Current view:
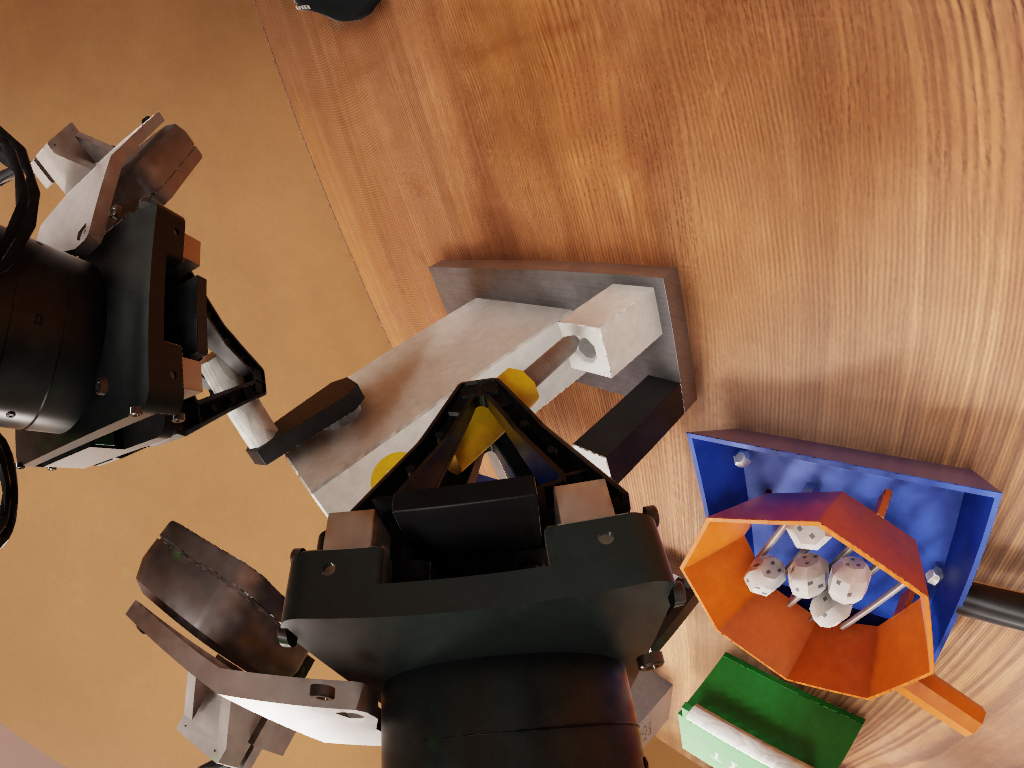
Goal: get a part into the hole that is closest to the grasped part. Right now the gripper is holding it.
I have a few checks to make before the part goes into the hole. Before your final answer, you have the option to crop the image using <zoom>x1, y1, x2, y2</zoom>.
<zoom>510, 290, 610, 390</zoom>
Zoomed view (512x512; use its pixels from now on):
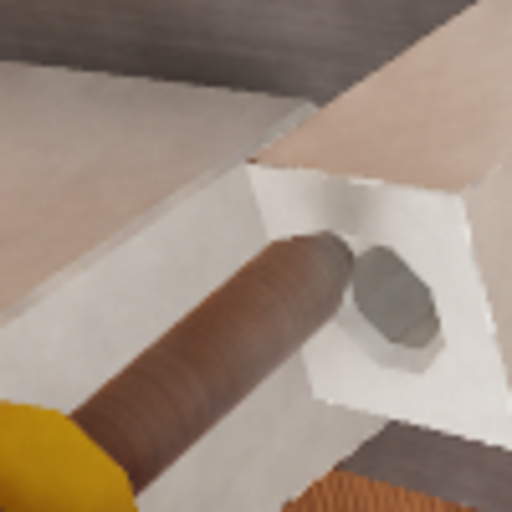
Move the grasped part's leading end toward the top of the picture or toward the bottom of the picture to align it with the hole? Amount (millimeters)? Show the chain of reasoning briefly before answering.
Leading end at [334, 251], hole at [381, 305]
Gap along the axis ≈ 1.7 mm
Pushed straight in, it lands at [348, 241]
Its miss has a component of 70.7 px toward the top of the picture
Scale that way ≈ 12.12 px/mm
Offset = 70.7 / 12.12 = 5.8 mm
Answer: Down, 5.8 mm
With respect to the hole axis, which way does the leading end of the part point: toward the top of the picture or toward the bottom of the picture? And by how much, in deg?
Up, 4 deg
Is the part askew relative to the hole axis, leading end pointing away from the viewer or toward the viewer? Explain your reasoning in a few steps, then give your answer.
If it were straight, the part would be seen about 54° from end-on
It's seen about 48° from end-on
Its rear end leans 54 - 48 = 6° toward the viewer, so its leading end points away from the viewer
Answer: Away
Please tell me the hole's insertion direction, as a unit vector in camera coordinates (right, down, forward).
[0.72, -0.53, 0.45]
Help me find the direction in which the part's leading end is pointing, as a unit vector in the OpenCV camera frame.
[0.63, -0.55, 0.55]
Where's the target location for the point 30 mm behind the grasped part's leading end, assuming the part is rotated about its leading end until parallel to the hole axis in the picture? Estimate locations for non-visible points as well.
[76, 442]
